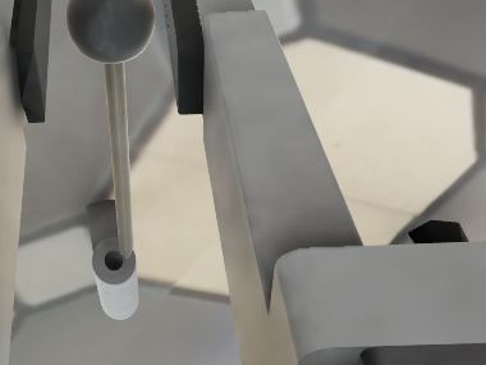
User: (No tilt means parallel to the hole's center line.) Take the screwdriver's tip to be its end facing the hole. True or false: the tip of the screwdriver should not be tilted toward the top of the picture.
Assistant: False
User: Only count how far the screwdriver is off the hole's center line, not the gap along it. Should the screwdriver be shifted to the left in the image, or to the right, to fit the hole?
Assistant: It should be shifted to the left.
